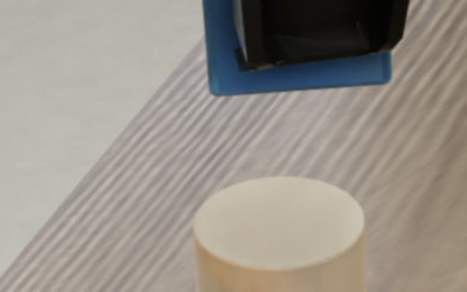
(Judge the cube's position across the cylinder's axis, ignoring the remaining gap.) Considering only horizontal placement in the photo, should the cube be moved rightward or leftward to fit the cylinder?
It should be moved leftward.
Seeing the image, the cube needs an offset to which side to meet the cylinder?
The left
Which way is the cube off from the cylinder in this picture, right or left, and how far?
Right, 3.9 mm
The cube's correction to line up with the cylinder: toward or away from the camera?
Toward
